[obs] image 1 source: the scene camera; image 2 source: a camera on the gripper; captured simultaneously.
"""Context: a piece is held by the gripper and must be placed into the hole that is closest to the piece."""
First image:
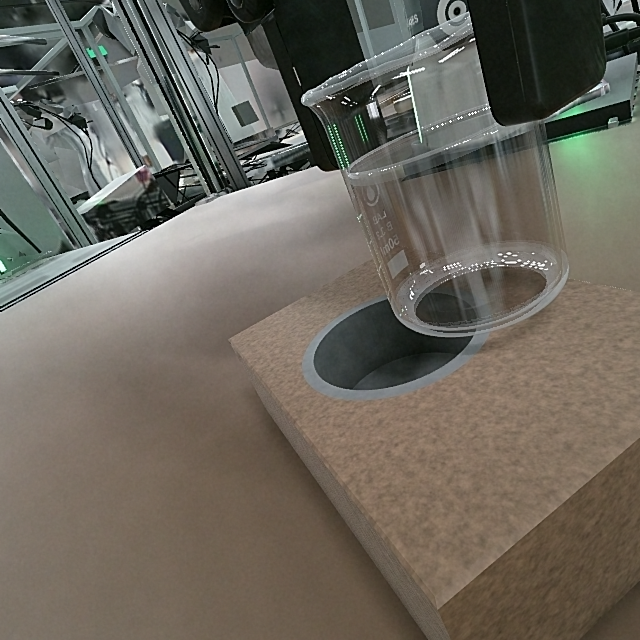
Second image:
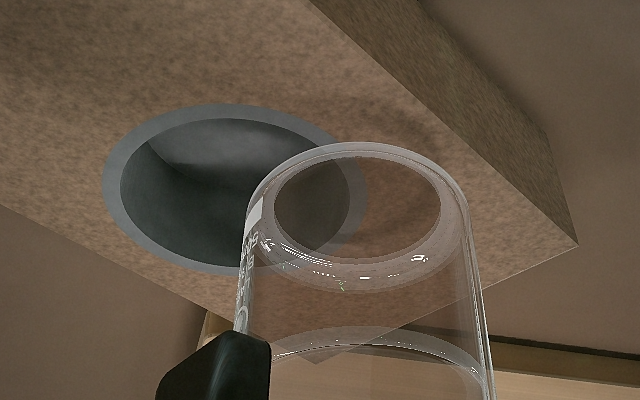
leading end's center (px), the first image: [477, 297]
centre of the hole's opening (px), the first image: [390, 335]
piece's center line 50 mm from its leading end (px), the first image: [422, 99]
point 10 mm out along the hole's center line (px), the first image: [380, 305]
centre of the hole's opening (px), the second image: [236, 201]
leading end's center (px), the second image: [357, 208]
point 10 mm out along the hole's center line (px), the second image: [232, 240]
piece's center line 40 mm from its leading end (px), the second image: [359, 394]
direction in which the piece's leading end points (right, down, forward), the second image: [0.02, -0.75, 0.66]
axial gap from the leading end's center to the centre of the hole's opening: 4.9 mm
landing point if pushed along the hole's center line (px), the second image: [356, 190]
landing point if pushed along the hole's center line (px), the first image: [481, 313]

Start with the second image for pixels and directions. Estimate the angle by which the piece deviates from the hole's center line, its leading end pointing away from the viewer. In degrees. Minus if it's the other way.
1

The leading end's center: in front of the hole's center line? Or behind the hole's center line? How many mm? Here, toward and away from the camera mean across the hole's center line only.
in front, 4.2 mm

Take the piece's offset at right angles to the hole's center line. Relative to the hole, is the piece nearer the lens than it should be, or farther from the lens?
Nearer

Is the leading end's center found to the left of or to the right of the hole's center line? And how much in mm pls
right, 24.5 mm

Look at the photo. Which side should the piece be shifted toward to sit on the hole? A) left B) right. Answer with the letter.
A

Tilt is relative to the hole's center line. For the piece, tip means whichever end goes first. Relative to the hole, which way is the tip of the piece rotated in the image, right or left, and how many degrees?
Right, 2 degrees
